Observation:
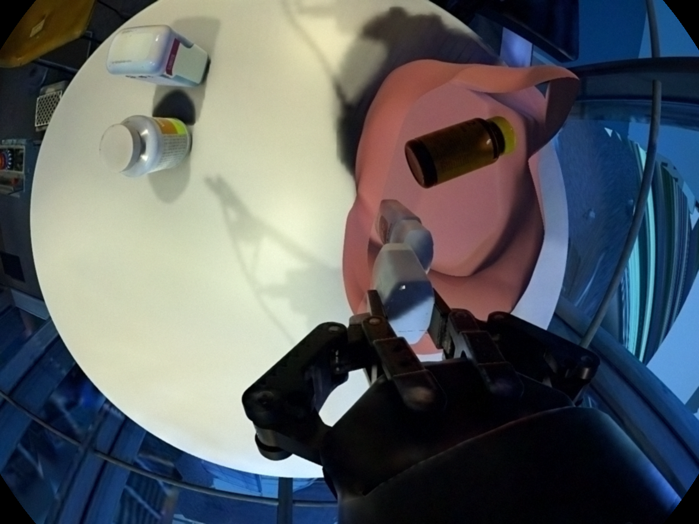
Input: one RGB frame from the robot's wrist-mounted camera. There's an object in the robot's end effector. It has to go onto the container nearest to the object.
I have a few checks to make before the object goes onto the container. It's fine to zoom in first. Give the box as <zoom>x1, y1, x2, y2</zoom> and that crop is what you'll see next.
<zoom>320, 190, 490, 360</zoom>
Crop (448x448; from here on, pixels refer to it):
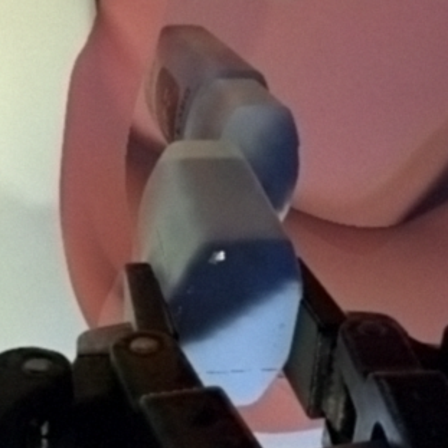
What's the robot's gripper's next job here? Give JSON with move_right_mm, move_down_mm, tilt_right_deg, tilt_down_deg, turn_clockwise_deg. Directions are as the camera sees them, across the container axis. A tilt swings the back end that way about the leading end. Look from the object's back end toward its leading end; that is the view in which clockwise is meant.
{"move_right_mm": 20.4, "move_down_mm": -5.5, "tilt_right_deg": 2, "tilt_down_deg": -5, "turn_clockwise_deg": 0}
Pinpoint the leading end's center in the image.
(195, 220)
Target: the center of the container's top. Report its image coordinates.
(255, 175)
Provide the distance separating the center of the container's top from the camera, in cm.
20.6 cm
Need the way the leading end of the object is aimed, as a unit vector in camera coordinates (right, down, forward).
[-0.04, -0.49, 0.87]
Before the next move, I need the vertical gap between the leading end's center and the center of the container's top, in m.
0.0153 m
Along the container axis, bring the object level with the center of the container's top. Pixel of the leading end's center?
(182, 196)
